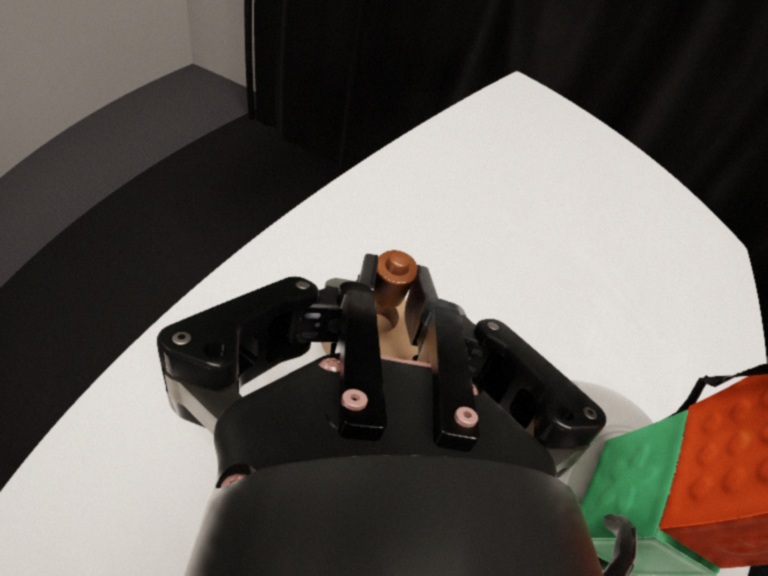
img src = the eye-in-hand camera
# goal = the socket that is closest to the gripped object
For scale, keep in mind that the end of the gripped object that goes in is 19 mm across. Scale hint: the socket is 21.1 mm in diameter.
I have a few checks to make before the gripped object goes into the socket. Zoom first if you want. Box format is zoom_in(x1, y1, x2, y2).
zoom_in(320, 230, 460, 370)
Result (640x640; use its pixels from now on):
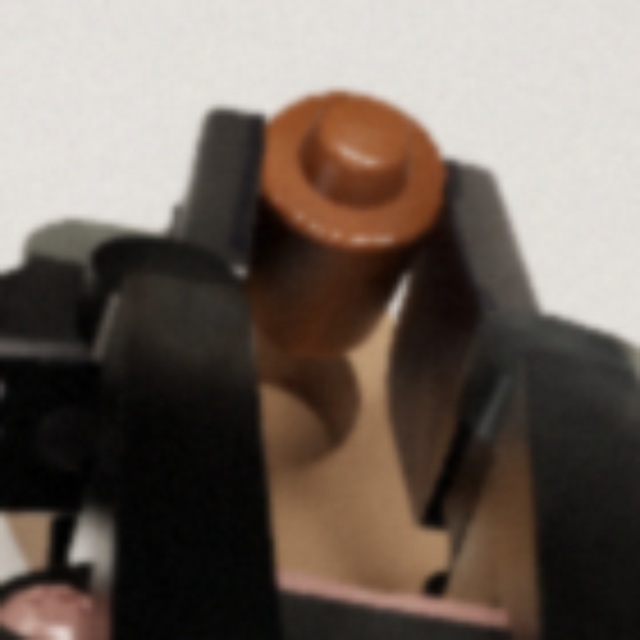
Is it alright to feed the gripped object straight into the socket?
Yes. It's lined up and straight, so guide it straight in.
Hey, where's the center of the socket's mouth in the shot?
(277, 390)
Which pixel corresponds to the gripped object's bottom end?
(309, 294)
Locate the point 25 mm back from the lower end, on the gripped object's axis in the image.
(355, 159)
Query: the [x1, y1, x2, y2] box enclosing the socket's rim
[191, 316, 360, 468]
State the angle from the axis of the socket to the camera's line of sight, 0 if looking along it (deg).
29°
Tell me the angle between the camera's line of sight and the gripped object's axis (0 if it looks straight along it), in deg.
34°
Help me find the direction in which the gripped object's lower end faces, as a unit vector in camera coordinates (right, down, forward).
[-0.17, 0.55, 0.82]
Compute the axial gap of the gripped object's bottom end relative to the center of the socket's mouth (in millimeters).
23.0 mm
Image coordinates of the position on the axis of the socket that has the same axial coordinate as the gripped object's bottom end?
(311, 294)
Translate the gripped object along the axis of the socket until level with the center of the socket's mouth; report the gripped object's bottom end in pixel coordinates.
(276, 390)
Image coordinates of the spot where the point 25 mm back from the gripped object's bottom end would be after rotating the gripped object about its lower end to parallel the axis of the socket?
(355, 164)
